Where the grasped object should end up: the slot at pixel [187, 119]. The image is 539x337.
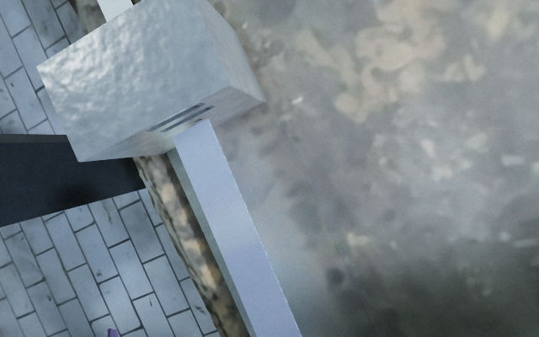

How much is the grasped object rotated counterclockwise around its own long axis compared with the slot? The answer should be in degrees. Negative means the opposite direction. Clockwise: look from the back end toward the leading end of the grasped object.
+4.8
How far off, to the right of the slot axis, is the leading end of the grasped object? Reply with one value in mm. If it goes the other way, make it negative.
-0.6
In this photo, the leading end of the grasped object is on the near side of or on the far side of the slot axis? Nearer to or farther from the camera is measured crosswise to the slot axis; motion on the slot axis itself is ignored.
near side
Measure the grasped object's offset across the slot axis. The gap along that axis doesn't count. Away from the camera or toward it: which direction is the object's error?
Toward the camera.
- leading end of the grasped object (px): [189, 128]
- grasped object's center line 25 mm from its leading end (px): [212, 181]
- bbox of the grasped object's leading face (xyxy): [171, 118, 208, 137]
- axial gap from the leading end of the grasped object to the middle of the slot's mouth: 5.6 mm
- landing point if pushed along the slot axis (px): [184, 116]
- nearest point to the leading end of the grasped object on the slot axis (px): [192, 130]
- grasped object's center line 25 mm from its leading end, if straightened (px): [212, 180]
